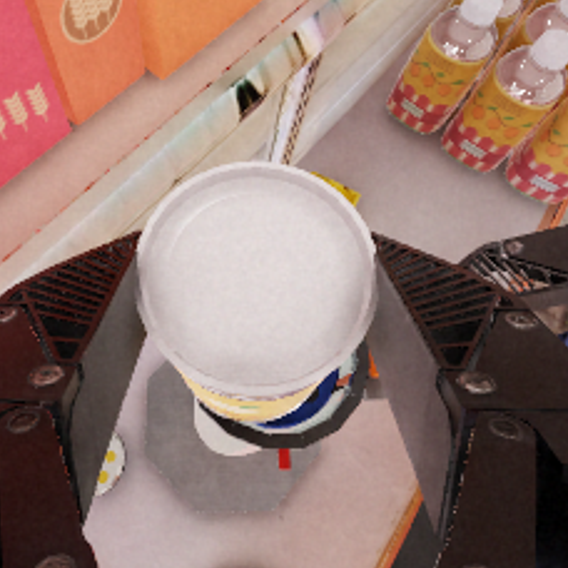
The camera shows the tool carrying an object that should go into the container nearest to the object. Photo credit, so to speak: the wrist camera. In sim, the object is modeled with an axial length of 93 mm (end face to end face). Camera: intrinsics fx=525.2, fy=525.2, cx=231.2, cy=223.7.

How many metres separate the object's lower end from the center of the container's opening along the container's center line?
Unclear when looking along the axis: about 0.0000 to 0.0140 m. A look from the side would settle it.

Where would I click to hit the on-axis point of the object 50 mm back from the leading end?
(253, 311)

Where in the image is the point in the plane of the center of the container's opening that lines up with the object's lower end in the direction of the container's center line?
(250, 345)

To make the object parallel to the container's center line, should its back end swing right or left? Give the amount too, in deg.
right, 5 degrees

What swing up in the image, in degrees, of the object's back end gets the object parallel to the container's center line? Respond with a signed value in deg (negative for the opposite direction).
1

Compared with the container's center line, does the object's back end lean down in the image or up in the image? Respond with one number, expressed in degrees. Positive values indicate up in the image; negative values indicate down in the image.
-1

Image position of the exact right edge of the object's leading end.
(325, 343)

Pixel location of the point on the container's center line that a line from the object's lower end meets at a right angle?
(279, 346)

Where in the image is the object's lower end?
(251, 343)

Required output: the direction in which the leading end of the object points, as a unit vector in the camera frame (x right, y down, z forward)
[0.02, 0.41, 0.91]

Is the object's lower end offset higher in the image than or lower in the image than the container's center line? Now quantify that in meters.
higher, 0.0008 m

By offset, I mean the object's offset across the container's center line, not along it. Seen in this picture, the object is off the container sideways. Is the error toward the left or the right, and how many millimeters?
Toward the left, 11.6 mm

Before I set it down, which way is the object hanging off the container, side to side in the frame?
Left

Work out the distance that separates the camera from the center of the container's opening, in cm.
22.7 cm

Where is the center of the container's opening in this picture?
(278, 347)

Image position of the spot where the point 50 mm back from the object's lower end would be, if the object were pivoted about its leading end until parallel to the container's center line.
(266, 310)
